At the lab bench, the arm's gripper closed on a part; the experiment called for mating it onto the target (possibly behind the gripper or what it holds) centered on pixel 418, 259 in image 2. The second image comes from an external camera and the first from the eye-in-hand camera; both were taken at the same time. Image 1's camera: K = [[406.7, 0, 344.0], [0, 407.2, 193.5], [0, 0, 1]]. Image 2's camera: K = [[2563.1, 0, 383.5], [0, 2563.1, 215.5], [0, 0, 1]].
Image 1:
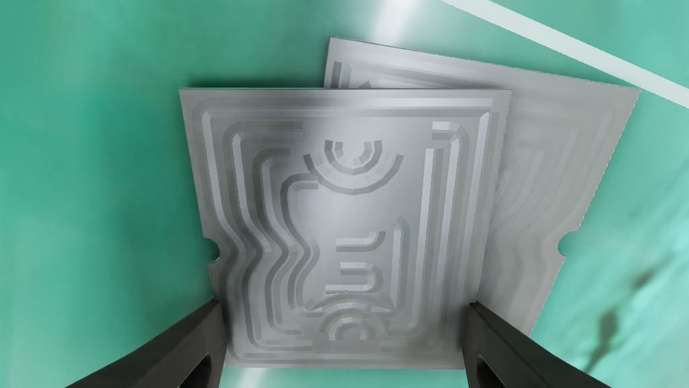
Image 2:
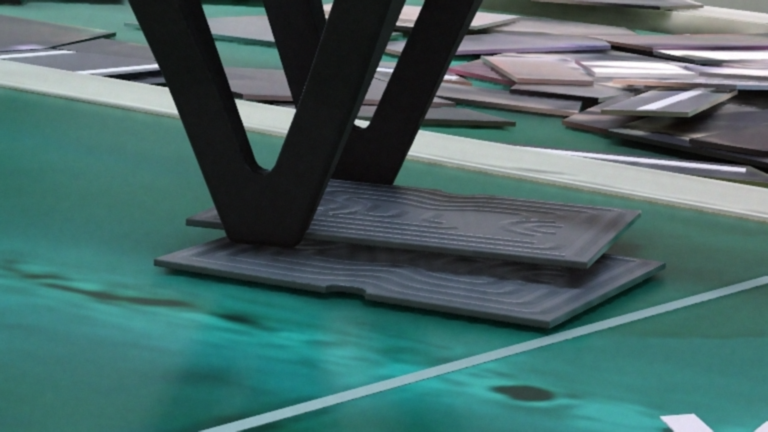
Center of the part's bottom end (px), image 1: [344, 247]
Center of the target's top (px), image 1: [442, 225]
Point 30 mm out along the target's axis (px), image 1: [476, 302]
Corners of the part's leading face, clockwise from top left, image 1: [181, 87], [509, 87], [463, 364], [226, 362]
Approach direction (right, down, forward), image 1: [0.00, -0.41, 0.91]
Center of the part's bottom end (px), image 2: [423, 223]
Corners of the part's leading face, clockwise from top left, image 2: [185, 227], [284, 181], [640, 219], [586, 271]
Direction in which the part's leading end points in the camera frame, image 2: [-0.07, 0.98, 0.16]
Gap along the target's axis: 2.7 mm
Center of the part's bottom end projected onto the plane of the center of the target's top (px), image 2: [422, 236]
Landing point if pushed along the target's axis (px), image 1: [344, 242]

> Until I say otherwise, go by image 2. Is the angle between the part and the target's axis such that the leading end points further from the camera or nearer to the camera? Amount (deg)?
1 degree nearer

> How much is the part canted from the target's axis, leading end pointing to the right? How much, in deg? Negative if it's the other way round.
0

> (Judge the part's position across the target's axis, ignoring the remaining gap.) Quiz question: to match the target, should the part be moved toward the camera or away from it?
Toward it

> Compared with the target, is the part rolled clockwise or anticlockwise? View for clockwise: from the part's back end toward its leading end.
Anticlockwise

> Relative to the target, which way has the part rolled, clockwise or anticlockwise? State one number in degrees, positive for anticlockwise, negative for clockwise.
+9
